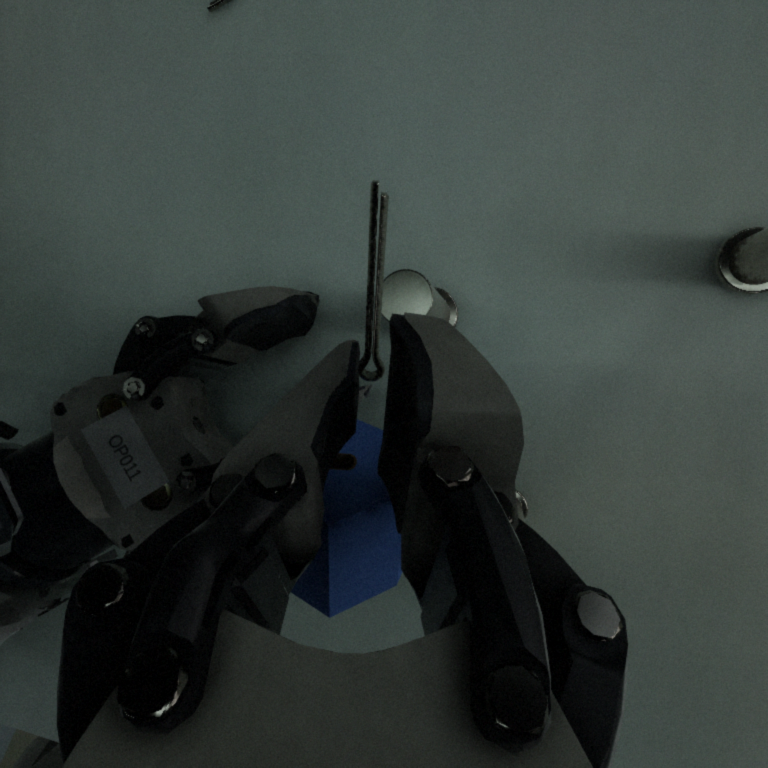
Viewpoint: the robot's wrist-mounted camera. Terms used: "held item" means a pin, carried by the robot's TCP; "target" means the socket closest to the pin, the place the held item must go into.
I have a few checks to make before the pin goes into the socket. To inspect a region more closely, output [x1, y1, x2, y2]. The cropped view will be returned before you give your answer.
[250, 310, 490, 550]
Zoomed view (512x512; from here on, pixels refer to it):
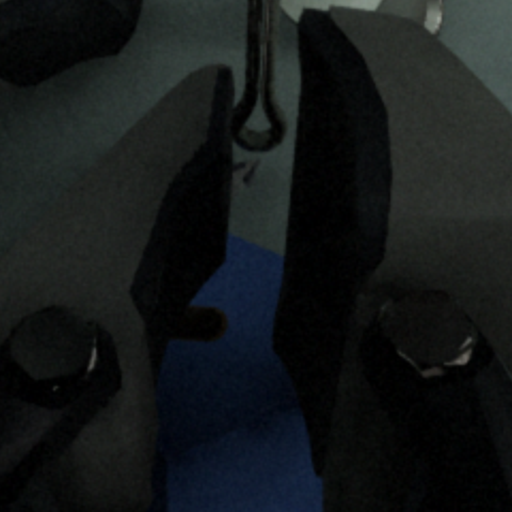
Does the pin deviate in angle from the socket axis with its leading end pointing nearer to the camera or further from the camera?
Further
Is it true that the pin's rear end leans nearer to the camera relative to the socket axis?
Yes
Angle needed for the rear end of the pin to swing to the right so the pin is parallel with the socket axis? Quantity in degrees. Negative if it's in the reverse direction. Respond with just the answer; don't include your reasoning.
0
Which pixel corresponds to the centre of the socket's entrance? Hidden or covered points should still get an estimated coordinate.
(187, 322)
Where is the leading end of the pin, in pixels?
(256, 149)
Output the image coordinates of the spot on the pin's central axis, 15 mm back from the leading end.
(261, 54)
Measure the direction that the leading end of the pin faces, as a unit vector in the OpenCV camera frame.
[-0.06, 0.79, 0.60]
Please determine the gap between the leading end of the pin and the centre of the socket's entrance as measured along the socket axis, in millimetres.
31.9
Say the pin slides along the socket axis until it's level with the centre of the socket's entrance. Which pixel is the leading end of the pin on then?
(248, 323)
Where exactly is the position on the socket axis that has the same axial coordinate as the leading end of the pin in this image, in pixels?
(187, 147)
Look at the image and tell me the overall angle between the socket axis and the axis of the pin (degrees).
4
